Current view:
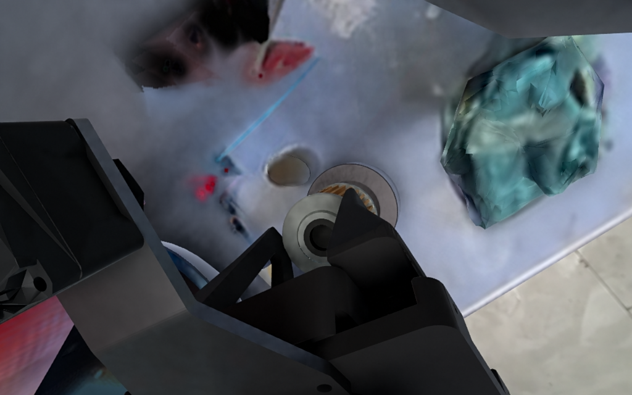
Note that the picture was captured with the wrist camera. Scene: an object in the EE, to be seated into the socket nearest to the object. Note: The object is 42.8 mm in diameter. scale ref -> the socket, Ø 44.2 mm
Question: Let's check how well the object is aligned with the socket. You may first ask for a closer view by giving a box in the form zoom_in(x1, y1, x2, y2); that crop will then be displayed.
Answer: zoom_in(300, 140, 420, 260)
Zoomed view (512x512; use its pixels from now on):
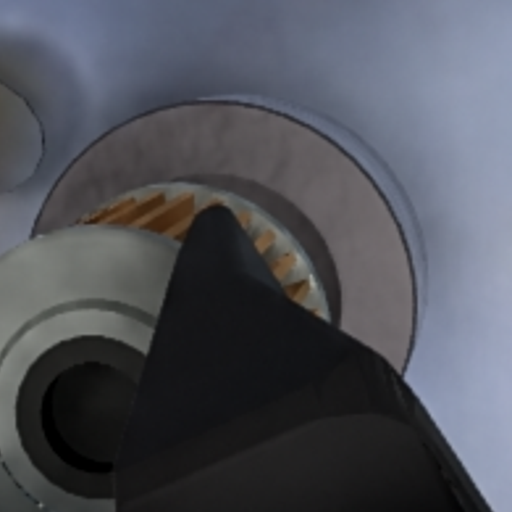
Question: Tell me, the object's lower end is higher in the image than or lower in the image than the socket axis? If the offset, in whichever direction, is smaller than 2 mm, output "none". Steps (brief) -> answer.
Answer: Leading end at [180, 332], socket at [211, 302]
Gap along the axis ≈ 45.3 mm
Pushed straight in, it lands at [235, 286]
Its miss has a component of 17.1 px up in the image
Scale that way ≈ 5.81 px/mm
Offset = 17.1 / 5.81 = 2.9 mm
Answer: higher
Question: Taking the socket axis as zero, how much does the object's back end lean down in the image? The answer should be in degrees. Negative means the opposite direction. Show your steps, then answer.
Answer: Leading end at [180, 332]
30 mm back along its center line: [133, 379]
If it were straight, that would be at [130, 373]
The difference has a component of 5.6 px down in the image
At about 7.86 px/mm, that's 5.6 / 7.86 = 0.7 mm
Its back end leans asin(0.7 / 30) = 1° that way, so its leading end points up in the image
Answer: 1
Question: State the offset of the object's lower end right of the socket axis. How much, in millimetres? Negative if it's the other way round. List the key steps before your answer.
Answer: Leading end at [180, 332], socket at [211, 302]
Gap along the axis ≈ 45.3 mm
Pushed straight in, it lands at [235, 286]
Its miss has a component of 23.4 px right
Scale that way ≈ 5.78 px/mm
Offset = 23.4 / 5.78 = 4.0 mm
Answer: 4.0
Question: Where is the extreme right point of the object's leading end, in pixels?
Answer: [331, 339]
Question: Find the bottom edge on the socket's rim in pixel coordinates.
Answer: [210, 429]
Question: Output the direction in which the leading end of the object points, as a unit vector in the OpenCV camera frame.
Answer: [0.26, -0.14, 0.95]
